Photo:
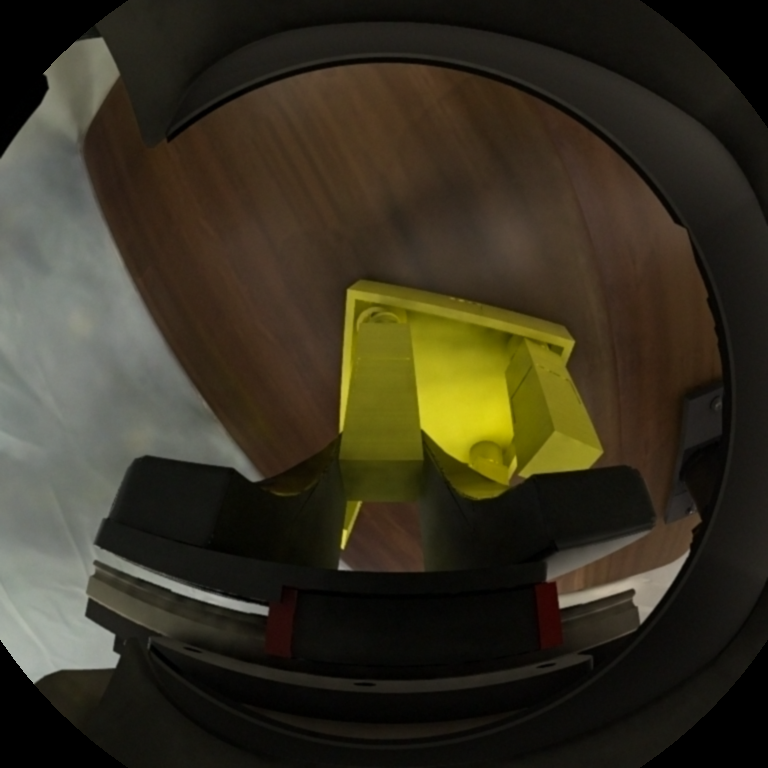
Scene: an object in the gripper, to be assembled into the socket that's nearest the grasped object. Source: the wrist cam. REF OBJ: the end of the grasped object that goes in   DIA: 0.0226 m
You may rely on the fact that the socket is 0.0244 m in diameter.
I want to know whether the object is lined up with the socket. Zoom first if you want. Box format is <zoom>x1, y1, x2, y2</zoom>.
<zoom>270, 290, 410, 430</zoom>
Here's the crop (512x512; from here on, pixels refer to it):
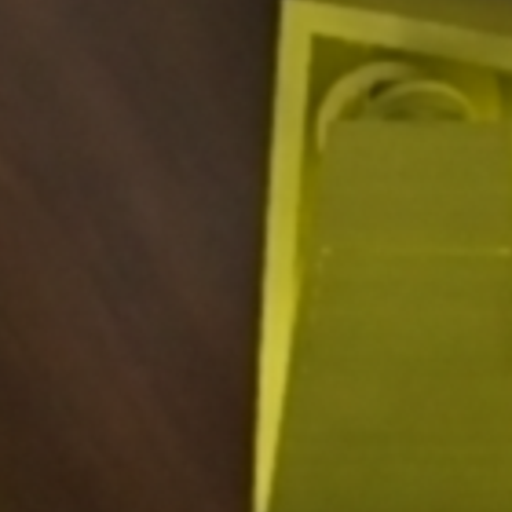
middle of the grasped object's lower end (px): (422, 124)
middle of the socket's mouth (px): (395, 140)
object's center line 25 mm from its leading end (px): (420, 195)
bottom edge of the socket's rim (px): (395, 198)
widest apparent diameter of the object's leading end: 111 px
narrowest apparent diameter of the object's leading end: 96 px
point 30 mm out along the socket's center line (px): (350, 203)
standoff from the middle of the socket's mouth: 6 mm
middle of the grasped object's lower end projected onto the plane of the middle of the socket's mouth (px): (429, 114)

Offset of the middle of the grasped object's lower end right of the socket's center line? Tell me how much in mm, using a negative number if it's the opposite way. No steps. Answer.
7

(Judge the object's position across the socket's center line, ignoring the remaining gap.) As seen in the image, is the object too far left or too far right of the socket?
Too far right

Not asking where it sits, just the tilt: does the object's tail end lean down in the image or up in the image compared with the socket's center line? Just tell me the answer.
down

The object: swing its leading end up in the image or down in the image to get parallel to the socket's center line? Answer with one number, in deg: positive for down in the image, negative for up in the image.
7

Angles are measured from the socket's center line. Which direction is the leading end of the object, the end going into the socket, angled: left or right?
left

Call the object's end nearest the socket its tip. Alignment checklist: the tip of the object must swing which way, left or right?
right

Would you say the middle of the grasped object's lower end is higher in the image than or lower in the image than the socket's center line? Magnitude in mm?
6 mm higher
